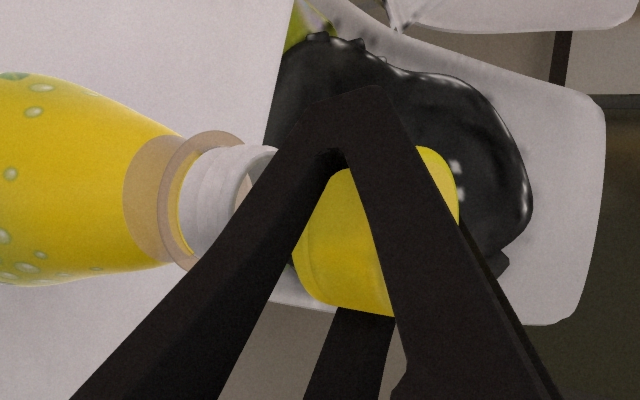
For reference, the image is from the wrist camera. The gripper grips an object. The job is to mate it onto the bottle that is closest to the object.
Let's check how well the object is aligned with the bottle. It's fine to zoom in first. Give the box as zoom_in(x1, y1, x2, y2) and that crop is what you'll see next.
zoom_in(110, 80, 430, 400)
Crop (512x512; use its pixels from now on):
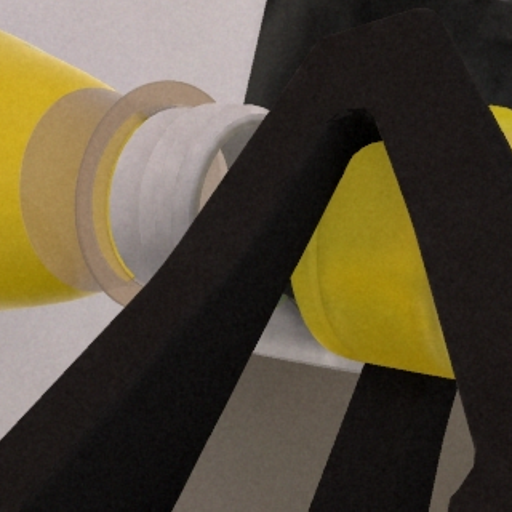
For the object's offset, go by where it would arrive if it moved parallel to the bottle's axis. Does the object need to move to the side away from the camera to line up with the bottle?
Yes
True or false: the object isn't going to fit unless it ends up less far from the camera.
False
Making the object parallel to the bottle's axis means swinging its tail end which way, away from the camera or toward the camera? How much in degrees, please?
away, 1.4°
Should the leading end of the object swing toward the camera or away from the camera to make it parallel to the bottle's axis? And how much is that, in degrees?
toward, 1.4°
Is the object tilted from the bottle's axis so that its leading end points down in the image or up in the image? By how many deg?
up, 1.3°
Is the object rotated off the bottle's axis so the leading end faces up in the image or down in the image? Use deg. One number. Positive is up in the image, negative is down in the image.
1.3
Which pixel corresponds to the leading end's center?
(368, 225)
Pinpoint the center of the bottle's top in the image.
(255, 209)
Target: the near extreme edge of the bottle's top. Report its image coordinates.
(188, 200)
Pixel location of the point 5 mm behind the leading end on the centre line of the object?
(404, 230)
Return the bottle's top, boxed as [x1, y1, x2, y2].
[187, 110, 314, 306]
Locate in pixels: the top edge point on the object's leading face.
(387, 94)
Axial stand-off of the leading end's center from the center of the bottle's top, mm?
19.3 mm
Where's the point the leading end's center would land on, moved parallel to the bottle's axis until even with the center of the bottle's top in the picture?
(243, 209)
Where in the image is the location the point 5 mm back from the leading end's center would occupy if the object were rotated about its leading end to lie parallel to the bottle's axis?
(405, 230)
